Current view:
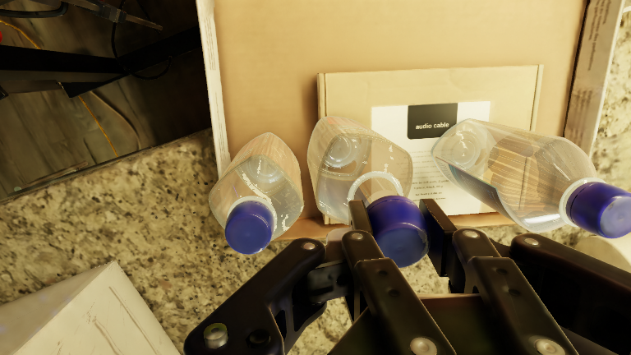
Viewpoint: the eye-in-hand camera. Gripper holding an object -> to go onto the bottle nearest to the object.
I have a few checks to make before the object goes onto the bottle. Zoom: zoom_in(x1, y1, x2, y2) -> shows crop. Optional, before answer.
zoom_in(330, 180, 440, 290)
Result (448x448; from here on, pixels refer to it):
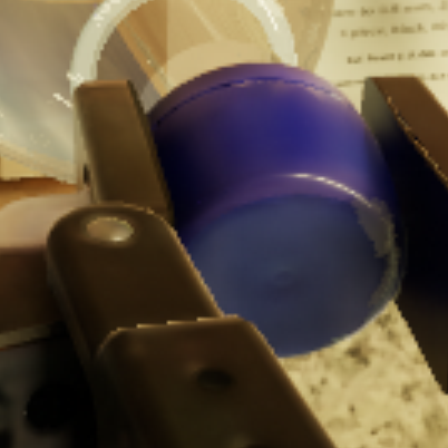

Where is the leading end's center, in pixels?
(244, 155)

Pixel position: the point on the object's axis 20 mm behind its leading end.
(280, 268)

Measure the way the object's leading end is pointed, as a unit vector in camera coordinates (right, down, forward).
[-0.01, -0.53, 0.85]

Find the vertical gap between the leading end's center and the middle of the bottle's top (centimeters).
1.1 cm

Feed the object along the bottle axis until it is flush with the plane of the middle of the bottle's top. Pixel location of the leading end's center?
(219, 122)

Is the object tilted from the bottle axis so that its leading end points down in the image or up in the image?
up

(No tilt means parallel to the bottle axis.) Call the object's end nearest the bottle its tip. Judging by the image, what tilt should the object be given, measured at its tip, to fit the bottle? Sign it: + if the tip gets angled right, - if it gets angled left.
-4°

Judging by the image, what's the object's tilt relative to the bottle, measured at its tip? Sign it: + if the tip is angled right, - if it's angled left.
4°

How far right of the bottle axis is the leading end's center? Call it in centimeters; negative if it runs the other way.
0.0
